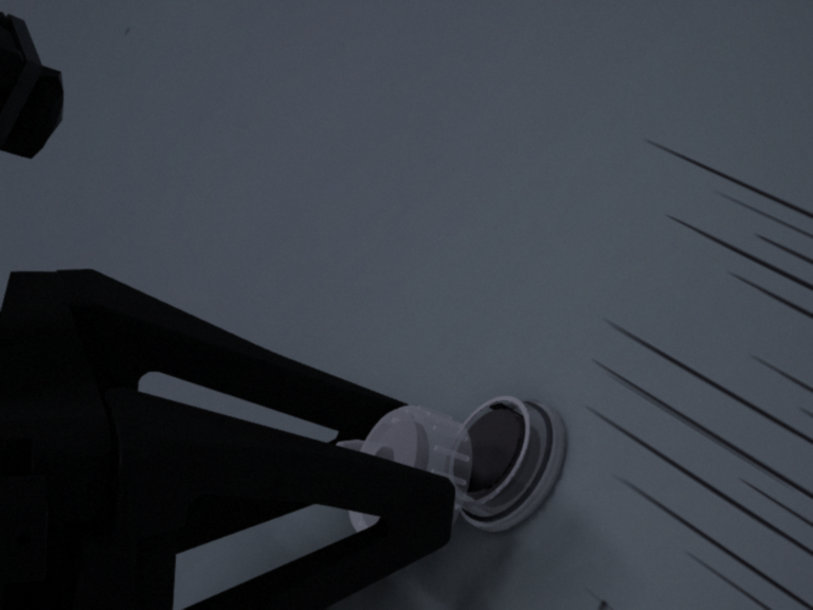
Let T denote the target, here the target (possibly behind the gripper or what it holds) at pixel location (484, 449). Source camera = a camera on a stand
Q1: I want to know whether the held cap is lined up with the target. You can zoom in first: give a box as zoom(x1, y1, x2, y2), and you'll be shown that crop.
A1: zoom(270, 270, 610, 610)
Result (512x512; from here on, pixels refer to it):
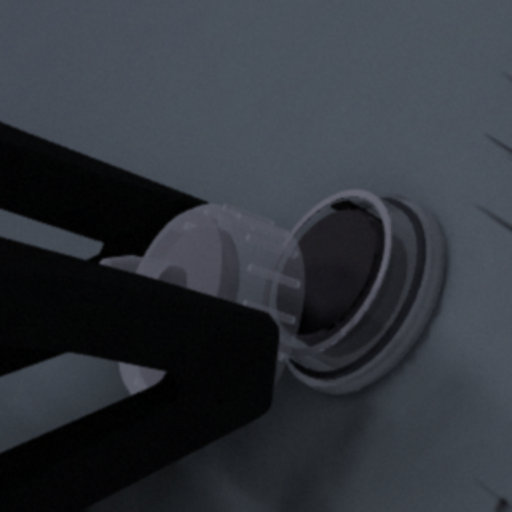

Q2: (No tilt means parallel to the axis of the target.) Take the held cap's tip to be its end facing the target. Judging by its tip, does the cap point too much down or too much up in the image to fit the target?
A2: up

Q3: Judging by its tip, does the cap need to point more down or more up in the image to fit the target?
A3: down

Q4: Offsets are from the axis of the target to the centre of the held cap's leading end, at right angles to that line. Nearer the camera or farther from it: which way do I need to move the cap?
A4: Nearer the camera.

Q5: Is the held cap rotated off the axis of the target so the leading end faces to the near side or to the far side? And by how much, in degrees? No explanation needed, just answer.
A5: Near side, 6 degrees

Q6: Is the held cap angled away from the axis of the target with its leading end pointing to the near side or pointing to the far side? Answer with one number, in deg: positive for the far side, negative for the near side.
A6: -6
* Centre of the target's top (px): (322, 270)
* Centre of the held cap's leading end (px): (245, 329)
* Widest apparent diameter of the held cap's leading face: 222 px
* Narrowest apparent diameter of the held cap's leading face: 102 px
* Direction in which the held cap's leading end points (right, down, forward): [0.84, 0.32, 0.43]
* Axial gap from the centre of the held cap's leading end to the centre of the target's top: 3.7 mm
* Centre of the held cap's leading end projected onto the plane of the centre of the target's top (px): (264, 340)
